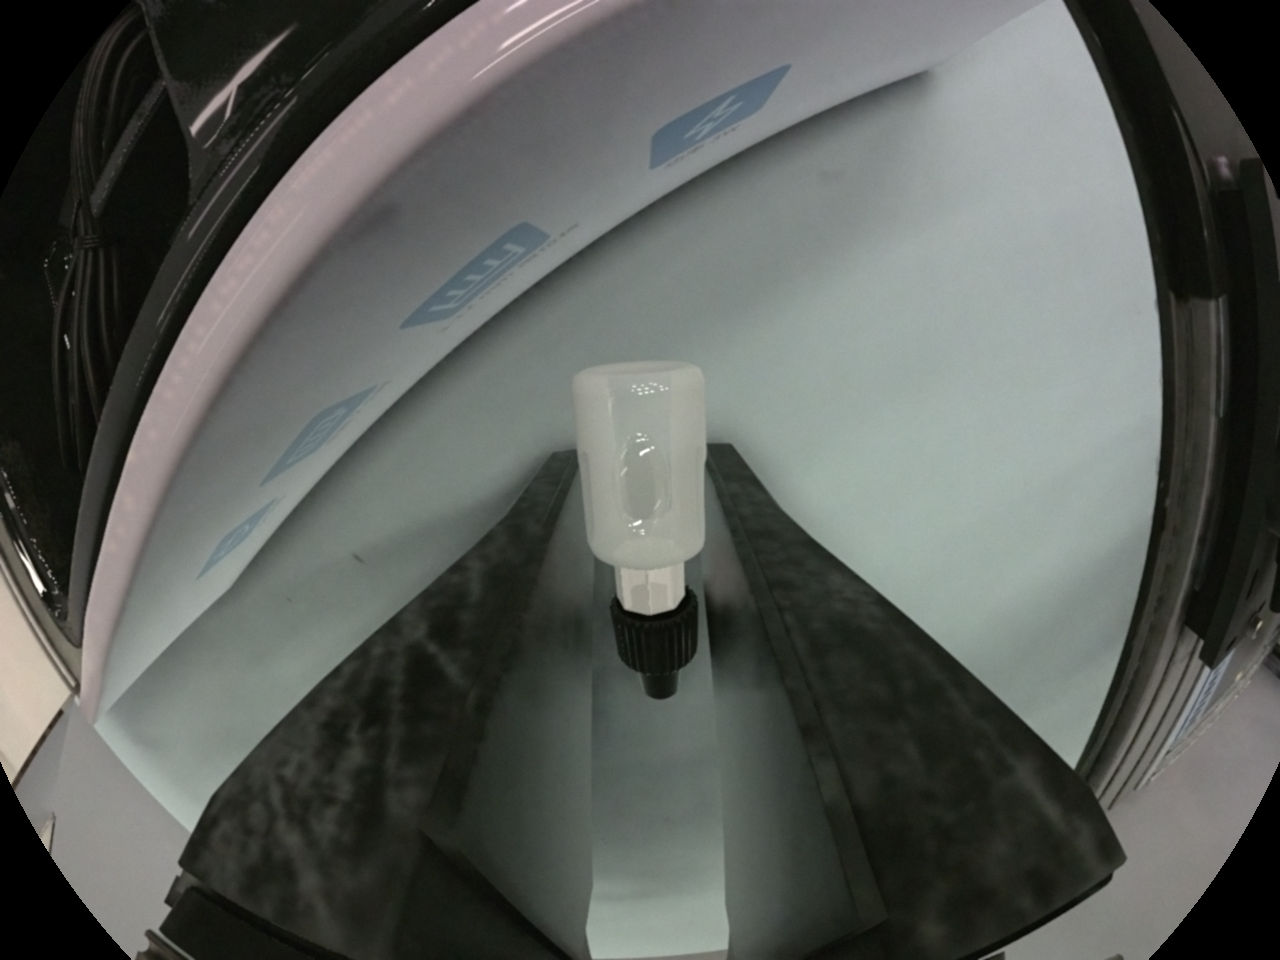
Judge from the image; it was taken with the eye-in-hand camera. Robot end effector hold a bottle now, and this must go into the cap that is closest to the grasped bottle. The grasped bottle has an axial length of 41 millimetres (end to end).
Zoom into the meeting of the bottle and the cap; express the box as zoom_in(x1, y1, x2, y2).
zoom_in(480, 410, 790, 720)
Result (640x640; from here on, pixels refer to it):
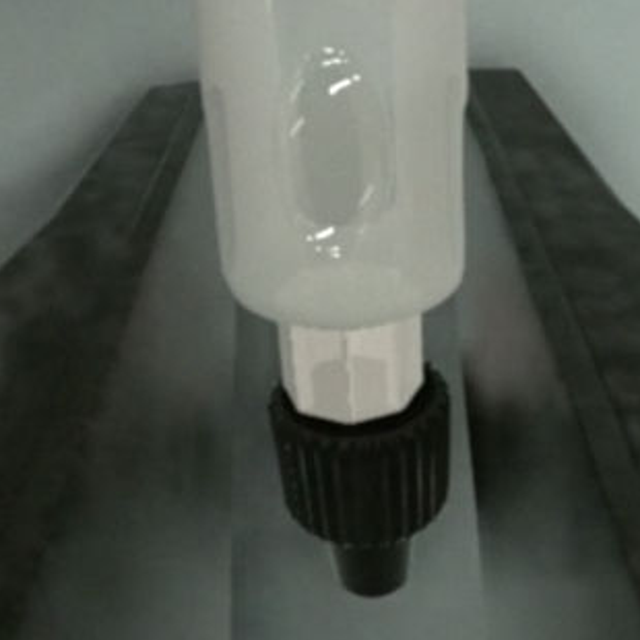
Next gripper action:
It's lined up and straight, so push it straight in.
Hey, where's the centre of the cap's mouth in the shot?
(358, 391)
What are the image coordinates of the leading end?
(352, 382)
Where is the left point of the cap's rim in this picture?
(280, 397)
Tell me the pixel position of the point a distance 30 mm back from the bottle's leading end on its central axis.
(332, 51)
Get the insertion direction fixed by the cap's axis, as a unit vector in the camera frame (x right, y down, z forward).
[0.08, 0.94, 0.34]
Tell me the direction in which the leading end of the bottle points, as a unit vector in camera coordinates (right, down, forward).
[0.06, 0.94, 0.33]
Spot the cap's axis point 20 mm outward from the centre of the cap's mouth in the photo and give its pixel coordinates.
(340, 183)
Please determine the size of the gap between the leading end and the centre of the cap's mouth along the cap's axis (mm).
0.7 mm
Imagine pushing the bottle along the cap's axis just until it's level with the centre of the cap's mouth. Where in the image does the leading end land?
(353, 389)
